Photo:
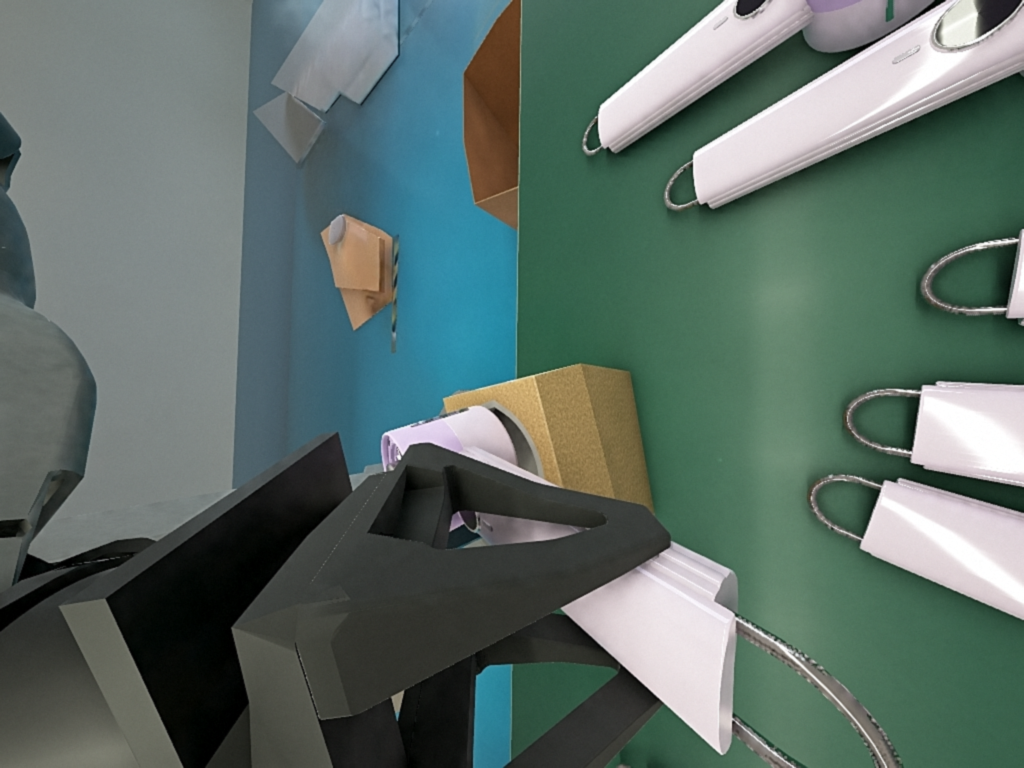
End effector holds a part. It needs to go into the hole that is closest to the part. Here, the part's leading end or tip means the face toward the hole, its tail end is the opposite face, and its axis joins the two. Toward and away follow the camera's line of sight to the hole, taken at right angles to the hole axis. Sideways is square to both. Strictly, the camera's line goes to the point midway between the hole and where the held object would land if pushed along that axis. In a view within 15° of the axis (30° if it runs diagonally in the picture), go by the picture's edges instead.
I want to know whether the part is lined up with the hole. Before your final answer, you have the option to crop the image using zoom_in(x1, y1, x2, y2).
zoom_in(370, 300, 620, 550)
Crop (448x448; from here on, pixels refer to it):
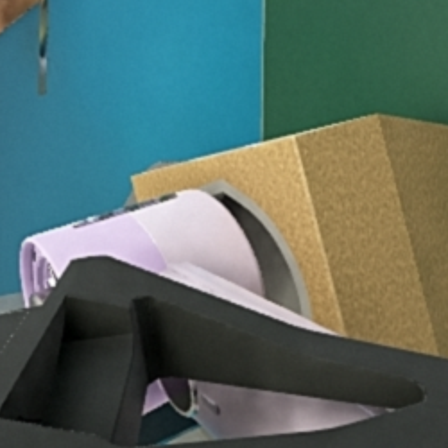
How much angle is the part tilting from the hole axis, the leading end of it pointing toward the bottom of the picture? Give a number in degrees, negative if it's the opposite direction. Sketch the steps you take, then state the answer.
Leading end at (214, 271)
10 mm back along its center line: (190, 281)
If it were straight, that would be at (191, 281)
The difference has a component of 0.4 px toward the top of the picture
At about 2.85 px/mm, that's 0.4 / 2.85 = 0.1 mm
Its tail end leans asin(0.1 / 10) = 1° that way, so its leading end points toward the bottom of the picture
So: +1
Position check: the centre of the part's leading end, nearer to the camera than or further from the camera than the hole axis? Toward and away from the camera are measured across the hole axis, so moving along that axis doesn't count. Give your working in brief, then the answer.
Leading end at (214, 271), hole at (235, 286)
Gap along the axis ≈ 4.4 mm
Pushed straight in, it lands at (223, 267)
Its miss has a component of 3.6 px further from the camera
Scale that way ≈ 1.41 px/mm
Offset = 3.6 / 1.41 = 2.6 mm
So: Further
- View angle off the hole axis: 59°
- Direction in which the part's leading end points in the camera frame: [0.78, -0.22, 0.58]
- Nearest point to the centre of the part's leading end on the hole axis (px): (226, 291)
